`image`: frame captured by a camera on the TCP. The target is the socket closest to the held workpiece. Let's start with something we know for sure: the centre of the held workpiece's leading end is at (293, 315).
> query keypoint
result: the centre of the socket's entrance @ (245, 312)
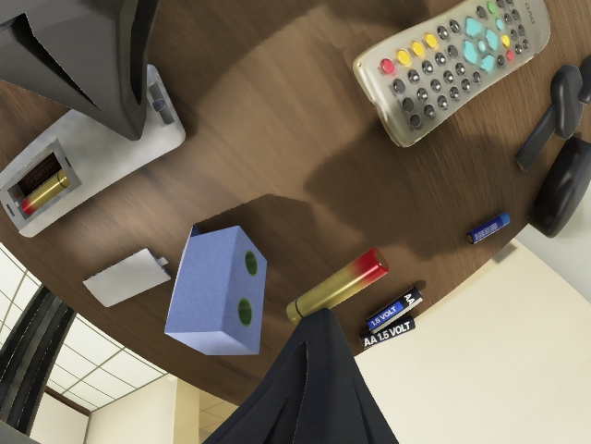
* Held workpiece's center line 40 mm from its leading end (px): (371, 265)
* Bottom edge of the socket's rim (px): (246, 325)
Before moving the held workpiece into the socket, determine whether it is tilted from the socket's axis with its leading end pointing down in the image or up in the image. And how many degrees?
Down, 19°
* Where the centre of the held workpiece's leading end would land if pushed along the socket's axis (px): (247, 320)
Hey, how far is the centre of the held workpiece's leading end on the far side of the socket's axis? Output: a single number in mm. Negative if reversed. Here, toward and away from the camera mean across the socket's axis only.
1.1
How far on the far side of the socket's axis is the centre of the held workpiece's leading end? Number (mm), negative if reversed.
1.1
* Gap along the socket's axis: 22.0 mm
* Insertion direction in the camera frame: [-0.94, 0.22, 0.27]
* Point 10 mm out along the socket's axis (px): (265, 310)
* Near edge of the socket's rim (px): (238, 312)
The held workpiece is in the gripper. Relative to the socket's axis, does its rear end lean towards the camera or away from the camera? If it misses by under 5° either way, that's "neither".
Towards
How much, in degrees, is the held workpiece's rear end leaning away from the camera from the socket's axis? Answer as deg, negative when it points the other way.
-21
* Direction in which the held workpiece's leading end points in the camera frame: [-0.68, 0.59, 0.45]
